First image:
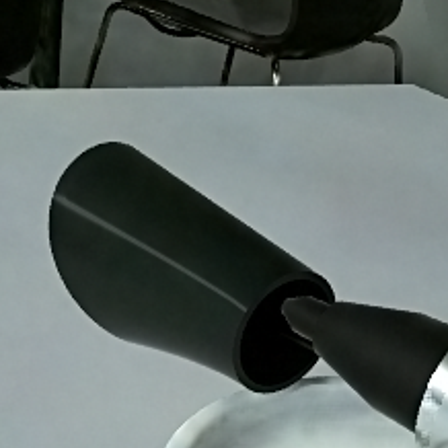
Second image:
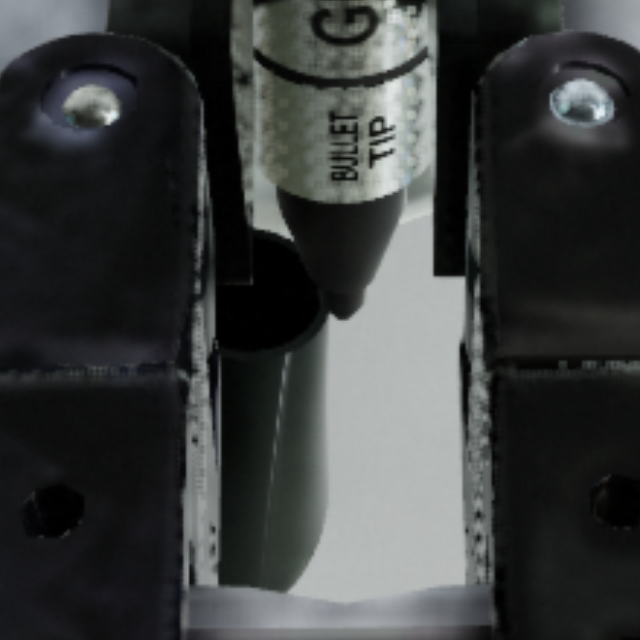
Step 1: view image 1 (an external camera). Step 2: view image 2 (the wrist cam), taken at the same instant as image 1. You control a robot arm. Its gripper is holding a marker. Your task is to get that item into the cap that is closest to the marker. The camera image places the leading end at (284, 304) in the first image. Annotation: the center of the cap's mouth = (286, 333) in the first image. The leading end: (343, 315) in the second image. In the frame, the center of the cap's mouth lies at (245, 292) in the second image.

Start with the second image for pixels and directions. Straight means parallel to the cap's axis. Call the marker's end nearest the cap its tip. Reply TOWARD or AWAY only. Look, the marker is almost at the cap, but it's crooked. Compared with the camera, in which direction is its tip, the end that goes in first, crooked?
AWAY
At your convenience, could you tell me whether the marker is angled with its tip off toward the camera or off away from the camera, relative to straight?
Away
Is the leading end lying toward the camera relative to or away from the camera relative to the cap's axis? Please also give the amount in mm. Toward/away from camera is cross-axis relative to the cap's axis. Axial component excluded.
7 mm toward
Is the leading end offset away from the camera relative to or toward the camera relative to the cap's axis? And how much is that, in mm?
7 mm toward
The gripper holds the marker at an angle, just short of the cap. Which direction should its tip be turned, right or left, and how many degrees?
Left, 6 degrees
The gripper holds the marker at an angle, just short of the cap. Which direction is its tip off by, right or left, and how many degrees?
Right, 6 degrees
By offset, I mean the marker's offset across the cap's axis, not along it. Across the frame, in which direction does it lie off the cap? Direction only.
right
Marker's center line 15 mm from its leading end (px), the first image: (395, 360)
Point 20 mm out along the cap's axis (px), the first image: (407, 413)
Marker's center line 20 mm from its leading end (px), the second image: (341, 159)
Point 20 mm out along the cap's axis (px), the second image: (261, 136)
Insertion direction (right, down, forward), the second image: [-0.15, 0.61, 0.78]
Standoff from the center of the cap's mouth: 7 mm
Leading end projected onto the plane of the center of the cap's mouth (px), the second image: (335, 367)
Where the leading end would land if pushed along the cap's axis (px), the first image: (242, 278)
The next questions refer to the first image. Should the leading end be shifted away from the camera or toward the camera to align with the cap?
Away
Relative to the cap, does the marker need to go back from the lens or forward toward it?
Back from the lens, 11 mm.
